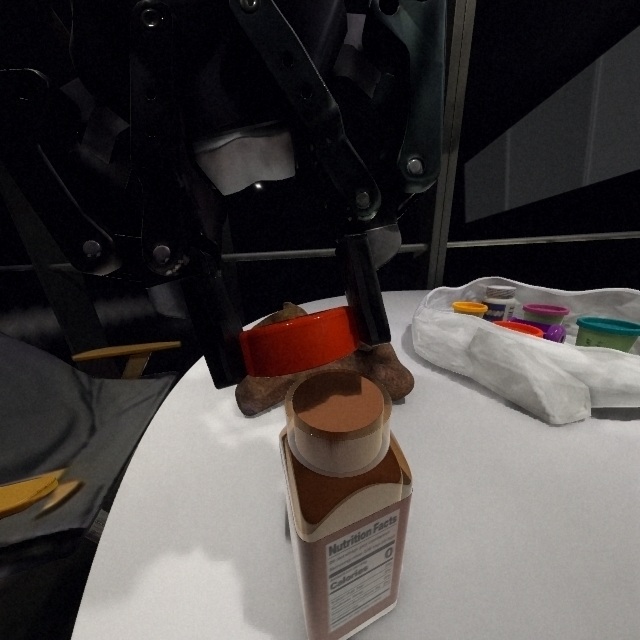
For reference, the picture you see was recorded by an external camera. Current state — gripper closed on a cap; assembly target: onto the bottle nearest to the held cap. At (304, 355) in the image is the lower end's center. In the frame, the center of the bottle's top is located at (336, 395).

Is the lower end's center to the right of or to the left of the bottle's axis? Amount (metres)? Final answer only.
0.0113 m left
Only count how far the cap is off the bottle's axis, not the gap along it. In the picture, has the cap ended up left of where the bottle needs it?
Yes
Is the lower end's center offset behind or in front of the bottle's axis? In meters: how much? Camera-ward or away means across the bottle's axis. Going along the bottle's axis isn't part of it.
0.0105 m behind
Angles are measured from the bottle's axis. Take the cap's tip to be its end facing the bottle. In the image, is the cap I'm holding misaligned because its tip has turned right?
Yes
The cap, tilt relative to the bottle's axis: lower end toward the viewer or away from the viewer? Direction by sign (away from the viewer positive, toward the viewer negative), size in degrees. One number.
-14
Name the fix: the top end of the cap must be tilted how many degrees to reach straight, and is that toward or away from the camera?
14 degrees toward the camera
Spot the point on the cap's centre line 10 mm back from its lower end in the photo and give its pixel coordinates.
(298, 330)
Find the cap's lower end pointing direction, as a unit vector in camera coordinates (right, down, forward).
[0.24, 0.97, 0.06]
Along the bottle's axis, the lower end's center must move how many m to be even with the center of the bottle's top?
0.0116 m
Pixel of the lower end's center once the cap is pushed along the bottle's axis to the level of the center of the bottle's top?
(306, 380)
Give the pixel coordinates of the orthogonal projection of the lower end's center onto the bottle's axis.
(336, 367)
